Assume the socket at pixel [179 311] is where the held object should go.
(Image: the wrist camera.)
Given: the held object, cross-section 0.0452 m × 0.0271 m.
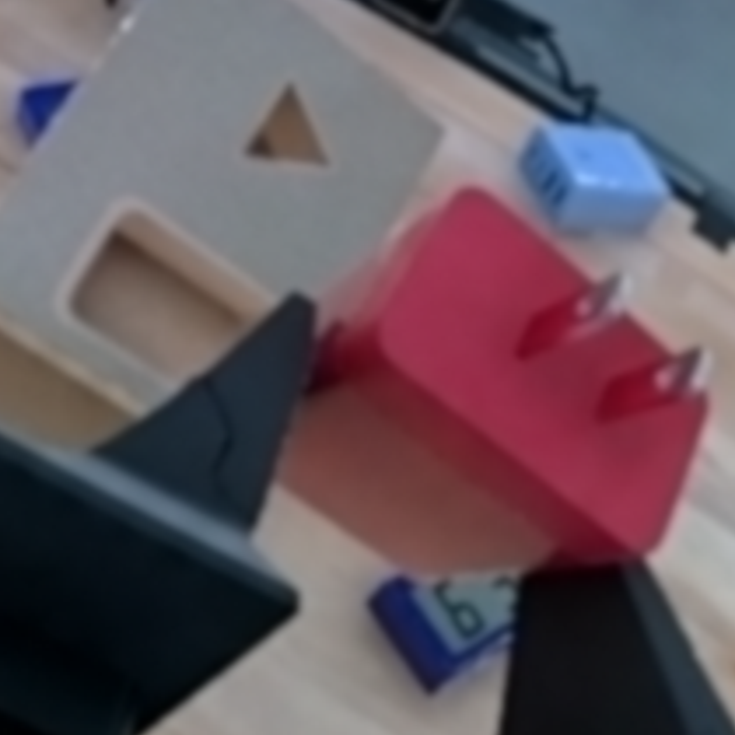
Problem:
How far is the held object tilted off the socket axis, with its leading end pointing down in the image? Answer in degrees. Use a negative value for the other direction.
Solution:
14
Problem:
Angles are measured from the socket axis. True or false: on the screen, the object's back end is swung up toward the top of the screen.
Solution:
True
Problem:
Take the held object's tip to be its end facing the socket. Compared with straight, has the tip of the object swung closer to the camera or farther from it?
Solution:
farther
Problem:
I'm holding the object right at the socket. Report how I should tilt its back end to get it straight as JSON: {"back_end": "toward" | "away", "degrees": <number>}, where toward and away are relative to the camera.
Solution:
{"back_end": "away", "degrees": 3}
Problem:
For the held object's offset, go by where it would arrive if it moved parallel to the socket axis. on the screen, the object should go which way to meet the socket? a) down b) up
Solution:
b
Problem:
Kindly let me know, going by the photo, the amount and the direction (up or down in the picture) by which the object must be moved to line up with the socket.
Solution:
Up, 25.5 mm
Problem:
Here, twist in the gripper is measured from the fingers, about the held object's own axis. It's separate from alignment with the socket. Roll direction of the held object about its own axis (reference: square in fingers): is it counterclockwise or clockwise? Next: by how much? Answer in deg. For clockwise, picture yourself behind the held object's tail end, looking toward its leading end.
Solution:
7 deg clockwise
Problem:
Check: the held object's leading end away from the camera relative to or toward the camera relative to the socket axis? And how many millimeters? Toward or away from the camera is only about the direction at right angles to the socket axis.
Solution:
9.3 mm away
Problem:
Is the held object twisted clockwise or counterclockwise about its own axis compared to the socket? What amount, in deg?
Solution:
6 deg clockwise
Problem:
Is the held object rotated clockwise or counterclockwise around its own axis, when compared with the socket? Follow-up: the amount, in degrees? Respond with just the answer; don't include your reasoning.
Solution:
6 deg clockwise
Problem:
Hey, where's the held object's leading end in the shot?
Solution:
(358, 450)
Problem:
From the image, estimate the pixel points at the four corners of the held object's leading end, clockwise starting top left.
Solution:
(290, 307), (491, 460), (425, 592), (205, 437)
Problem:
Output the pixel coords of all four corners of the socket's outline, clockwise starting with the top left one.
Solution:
(127, 200), (289, 314), (230, 419), (59, 309)
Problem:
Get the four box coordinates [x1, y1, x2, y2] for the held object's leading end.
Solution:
[205, 307, 491, 592]
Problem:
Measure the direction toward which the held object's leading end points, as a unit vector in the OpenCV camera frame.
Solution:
[-0.42, 0.24, 0.88]
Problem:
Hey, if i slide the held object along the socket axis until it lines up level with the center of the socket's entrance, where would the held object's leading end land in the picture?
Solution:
(215, 426)
